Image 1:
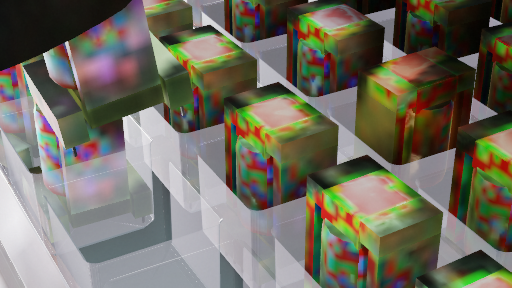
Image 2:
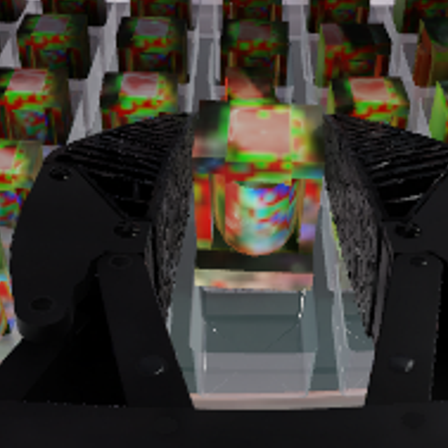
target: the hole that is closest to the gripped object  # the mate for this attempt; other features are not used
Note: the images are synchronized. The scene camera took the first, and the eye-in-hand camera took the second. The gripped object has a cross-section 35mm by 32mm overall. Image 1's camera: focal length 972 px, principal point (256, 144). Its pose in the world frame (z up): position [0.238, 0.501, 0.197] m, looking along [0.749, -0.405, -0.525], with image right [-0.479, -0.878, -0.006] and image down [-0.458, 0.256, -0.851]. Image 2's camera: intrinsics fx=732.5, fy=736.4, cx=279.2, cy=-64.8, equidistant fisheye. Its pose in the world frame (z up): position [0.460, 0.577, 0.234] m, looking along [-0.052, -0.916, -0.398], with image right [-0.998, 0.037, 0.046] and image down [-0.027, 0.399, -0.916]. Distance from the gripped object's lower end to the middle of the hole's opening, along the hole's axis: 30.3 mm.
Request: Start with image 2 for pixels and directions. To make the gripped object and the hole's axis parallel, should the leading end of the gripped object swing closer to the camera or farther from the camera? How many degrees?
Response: Closer, 8 deg
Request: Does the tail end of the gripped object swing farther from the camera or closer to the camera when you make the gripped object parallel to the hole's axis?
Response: Farther
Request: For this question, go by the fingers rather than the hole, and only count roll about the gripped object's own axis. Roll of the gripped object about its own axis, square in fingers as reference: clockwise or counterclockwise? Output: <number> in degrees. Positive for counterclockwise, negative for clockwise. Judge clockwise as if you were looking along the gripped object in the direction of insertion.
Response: -2
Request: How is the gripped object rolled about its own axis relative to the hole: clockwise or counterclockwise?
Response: Clockwise
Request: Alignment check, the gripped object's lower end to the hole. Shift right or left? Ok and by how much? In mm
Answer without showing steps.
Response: Right, 0.5 mm
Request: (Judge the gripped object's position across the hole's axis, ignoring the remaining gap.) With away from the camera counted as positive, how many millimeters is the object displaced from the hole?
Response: -2.2 mm
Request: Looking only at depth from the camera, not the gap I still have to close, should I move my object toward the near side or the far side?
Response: Toward the far side.
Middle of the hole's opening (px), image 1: (131, 205)
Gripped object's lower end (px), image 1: (114, 113)
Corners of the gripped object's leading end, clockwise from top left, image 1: (45, 111), (150, 74), (185, 115), (74, 157)
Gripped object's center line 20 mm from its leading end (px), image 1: (97, 48)
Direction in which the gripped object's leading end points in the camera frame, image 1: [0.13, 0.81, 0.57]
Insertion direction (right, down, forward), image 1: [0.01, 0.85, 0.52]
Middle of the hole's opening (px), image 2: (254, 303)
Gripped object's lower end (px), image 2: (254, 247)
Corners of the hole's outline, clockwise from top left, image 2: (195, 257), (311, 258), (320, 352), (189, 351)
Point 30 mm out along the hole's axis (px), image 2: (256, 243)
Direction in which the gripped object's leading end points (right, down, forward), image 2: [-0.05, 0.85, 0.52]
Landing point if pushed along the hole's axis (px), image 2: (252, 308)
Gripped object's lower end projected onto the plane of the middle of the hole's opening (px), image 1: (123, 206)
